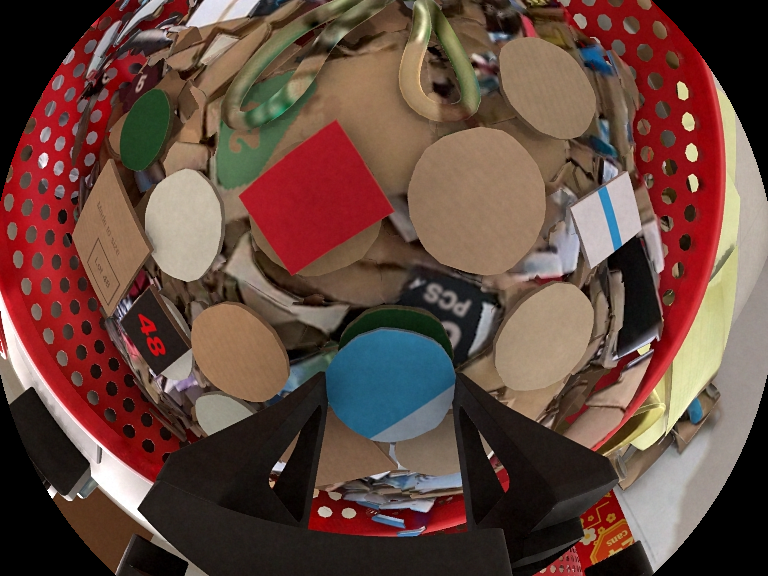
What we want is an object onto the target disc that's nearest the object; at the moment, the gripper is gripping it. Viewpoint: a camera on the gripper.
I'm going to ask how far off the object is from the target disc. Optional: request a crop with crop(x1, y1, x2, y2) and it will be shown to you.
crop(260, 260, 490, 490)
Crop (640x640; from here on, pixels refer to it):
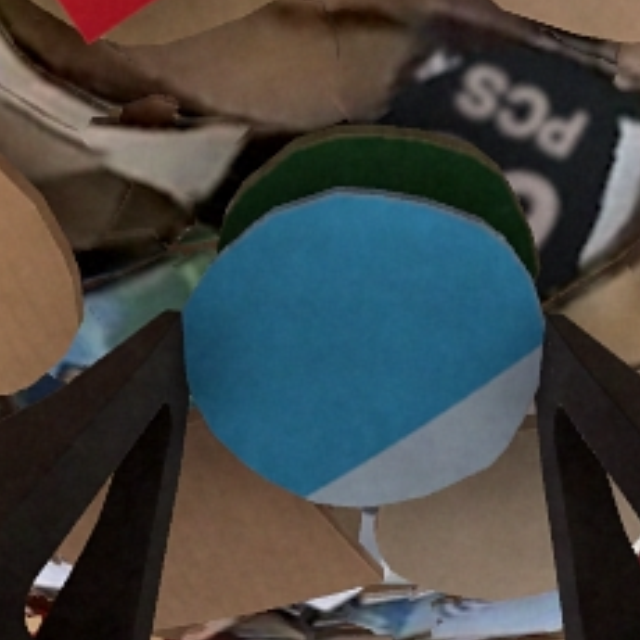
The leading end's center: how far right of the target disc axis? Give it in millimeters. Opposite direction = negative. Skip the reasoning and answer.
-2.8
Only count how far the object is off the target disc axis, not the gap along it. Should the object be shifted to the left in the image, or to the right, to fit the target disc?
It should be shifted to the right.
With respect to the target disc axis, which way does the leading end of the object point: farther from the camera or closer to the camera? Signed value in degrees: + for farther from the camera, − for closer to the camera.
12
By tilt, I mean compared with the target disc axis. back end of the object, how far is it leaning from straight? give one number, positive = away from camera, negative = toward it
-12°
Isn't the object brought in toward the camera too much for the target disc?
No
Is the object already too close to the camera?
No
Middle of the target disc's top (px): (378, 283)
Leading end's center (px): (363, 354)
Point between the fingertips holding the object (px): (363, 346)
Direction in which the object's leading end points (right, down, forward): [0.02, -0.09, 1.00]
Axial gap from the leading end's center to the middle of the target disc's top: 6.6 mm
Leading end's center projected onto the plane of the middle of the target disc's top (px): (362, 329)
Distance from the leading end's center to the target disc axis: 9.5 mm
